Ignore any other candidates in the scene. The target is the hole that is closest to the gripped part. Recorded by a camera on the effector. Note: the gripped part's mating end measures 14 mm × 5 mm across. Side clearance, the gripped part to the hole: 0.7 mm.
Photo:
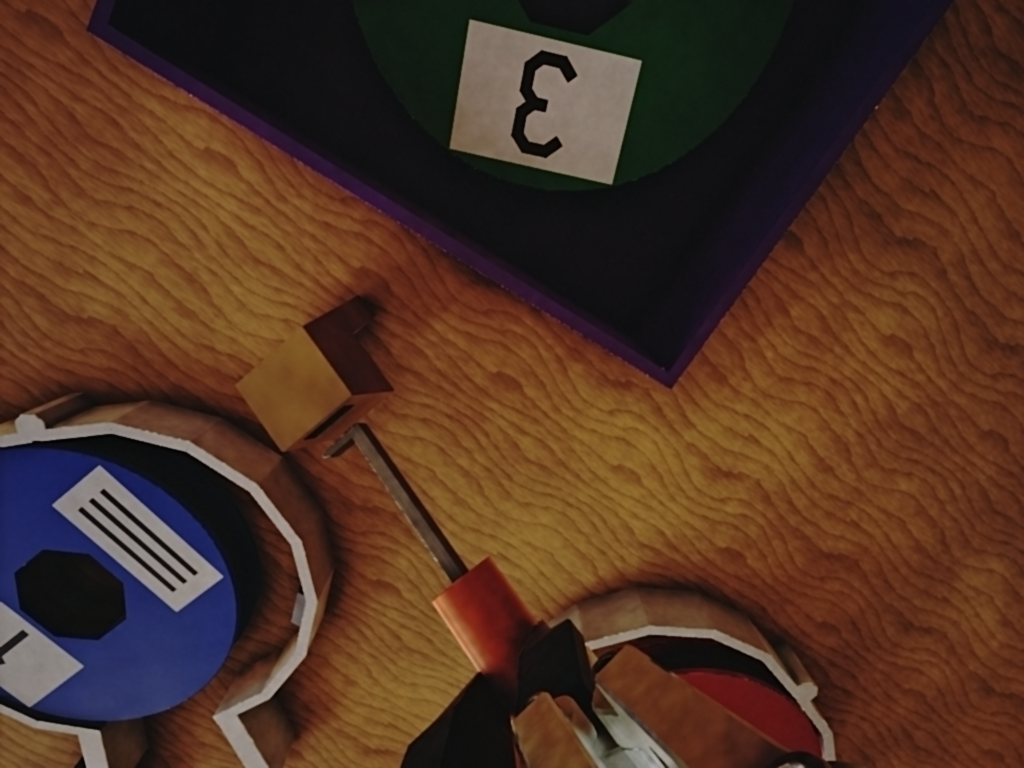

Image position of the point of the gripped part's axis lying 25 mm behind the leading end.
(393, 510)
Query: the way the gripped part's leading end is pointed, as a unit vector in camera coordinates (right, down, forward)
[-0.61, -0.76, 0.23]
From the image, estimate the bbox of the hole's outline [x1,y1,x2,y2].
[302, 404, 355, 440]
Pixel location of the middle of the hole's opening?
(329, 422)
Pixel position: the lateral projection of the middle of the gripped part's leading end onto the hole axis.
(340, 437)
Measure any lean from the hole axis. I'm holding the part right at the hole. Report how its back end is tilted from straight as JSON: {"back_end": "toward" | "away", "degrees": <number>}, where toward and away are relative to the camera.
{"back_end": "toward", "degrees": 8}
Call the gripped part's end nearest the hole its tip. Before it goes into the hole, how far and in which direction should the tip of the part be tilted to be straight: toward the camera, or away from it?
8° toward the camera
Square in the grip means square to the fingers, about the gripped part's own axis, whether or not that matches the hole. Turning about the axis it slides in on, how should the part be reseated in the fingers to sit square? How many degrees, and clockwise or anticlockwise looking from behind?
6 degrees clockwise
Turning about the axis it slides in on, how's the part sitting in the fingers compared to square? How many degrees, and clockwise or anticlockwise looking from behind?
6 degrees anticlockwise
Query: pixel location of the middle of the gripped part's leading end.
(343, 438)
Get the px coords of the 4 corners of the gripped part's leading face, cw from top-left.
(320, 453), (357, 421), (366, 422), (330, 453)
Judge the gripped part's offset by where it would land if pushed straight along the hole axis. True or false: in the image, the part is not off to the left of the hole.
True
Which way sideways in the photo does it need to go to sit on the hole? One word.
left
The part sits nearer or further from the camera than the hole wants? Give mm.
Further, 2.8 mm.
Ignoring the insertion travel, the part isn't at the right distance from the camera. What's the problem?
It's too far from the camera.
